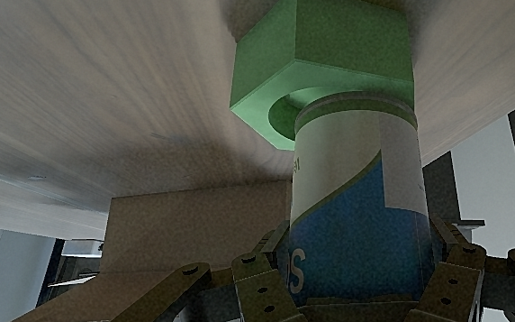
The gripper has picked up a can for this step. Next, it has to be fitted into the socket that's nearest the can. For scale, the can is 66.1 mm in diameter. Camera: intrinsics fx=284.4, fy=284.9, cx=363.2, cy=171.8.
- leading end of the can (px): (356, 129)
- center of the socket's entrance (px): (332, 123)
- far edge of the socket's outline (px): (335, 147)
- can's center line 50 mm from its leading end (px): (359, 219)
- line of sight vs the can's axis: 58.8°
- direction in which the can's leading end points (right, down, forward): [-0.04, -0.92, 0.38]
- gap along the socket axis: 4 mm
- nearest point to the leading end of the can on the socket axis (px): (332, 129)
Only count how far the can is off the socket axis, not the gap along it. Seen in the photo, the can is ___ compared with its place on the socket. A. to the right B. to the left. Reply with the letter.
A
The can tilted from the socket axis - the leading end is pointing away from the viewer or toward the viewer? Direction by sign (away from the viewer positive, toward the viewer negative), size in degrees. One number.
+4.4
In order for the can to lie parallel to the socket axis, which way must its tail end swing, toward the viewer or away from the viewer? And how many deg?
away, 4.4°
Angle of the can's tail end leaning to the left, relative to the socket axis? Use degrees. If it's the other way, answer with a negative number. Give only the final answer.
+0.5
